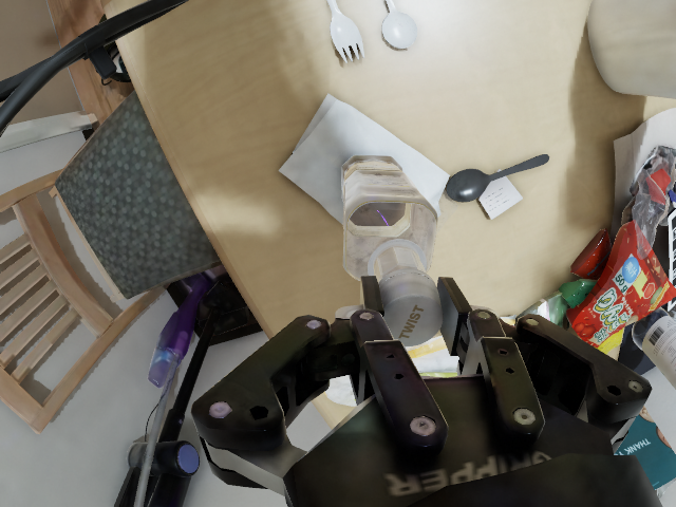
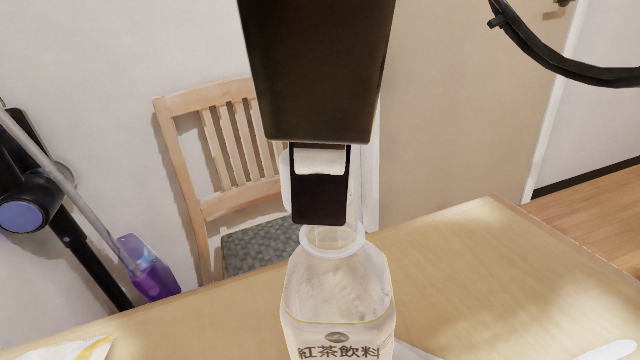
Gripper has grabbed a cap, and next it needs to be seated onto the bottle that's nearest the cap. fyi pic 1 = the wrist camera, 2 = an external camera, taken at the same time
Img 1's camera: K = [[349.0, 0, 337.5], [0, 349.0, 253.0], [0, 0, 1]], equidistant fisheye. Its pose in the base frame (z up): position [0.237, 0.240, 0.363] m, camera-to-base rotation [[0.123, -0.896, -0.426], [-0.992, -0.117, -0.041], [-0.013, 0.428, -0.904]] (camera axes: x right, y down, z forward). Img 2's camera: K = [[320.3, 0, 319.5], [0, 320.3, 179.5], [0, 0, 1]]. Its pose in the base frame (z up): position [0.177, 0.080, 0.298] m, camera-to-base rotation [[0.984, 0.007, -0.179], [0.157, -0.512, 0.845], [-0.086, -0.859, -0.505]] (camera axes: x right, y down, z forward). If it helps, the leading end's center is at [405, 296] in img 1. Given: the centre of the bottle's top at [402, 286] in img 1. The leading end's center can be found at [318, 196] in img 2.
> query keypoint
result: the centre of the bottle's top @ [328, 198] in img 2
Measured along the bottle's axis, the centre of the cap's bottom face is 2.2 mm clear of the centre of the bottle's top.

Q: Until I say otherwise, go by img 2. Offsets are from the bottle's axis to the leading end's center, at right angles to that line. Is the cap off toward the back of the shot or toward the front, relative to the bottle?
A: Toward the front
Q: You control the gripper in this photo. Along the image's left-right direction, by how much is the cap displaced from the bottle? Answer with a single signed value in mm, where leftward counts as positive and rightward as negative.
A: +4.8 mm
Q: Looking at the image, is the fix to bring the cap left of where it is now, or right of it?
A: The fix is to bring it right.
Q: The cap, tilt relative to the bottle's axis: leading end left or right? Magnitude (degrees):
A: Right, 1°
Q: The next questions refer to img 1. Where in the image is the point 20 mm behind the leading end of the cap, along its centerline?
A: [411, 321]
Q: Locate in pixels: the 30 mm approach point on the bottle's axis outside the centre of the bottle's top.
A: [412, 322]
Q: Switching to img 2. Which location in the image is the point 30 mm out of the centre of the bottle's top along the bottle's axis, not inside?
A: [323, 137]
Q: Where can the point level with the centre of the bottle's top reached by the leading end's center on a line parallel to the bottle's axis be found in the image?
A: [318, 200]
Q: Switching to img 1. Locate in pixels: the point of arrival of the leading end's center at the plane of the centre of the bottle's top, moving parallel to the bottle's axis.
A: [404, 294]
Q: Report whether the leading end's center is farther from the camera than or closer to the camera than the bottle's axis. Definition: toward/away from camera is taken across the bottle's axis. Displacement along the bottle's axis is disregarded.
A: Farther
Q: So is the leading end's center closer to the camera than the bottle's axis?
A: No
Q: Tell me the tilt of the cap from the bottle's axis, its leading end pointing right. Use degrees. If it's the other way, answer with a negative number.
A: +1
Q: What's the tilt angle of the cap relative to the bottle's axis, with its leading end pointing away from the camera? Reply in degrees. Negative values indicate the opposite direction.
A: 0
